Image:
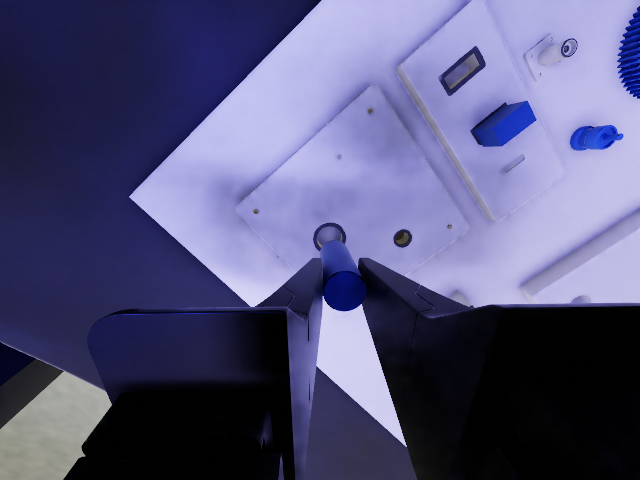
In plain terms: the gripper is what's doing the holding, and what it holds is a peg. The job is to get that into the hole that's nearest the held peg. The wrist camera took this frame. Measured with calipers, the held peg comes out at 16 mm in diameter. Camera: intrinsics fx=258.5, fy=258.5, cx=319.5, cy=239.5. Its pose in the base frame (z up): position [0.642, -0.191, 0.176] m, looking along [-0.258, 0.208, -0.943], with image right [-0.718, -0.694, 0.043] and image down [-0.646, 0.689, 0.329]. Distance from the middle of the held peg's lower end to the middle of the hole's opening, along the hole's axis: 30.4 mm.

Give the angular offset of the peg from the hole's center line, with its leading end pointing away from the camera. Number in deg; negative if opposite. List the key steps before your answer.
Leading end at (334, 254)
30 mm back along its center line: (339, 273)
If it were straight, that would be at (340, 279)
The difference has a component of 6.7 px nearer to the camera
At about 2.03 px/mm, that's 6.7 / 2.03 = 3.3 mm
Its tail end leans asin(3.3 / 30) = 6° that way, so its leading end points further from the camera
=> 6
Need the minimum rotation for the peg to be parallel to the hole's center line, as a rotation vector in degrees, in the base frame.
[-4, -5, 0]
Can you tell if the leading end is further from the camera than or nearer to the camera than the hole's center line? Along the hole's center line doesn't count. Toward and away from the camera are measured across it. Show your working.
Leading end at (334, 254), hole at (329, 238)
Gap along the axis ≈ 30.4 mm
Pushed straight in, it lands at (329, 236)
Its miss has a component of 2.2 px nearer to the camera
Scale that way ≈ 1.43 px/mm
Offset = 2.2 / 1.43 = 1.5 mm
=> Nearer
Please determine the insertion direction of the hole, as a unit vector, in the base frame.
[0.00, 0.00, -1.00]
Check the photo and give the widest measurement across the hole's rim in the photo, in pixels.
26 px
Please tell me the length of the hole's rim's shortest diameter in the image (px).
24 px
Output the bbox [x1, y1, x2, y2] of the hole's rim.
[316, 226, 342, 250]
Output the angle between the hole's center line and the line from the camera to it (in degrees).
20°
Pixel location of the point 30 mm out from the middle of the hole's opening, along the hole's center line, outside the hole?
(333, 256)
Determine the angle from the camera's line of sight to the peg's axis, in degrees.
17°
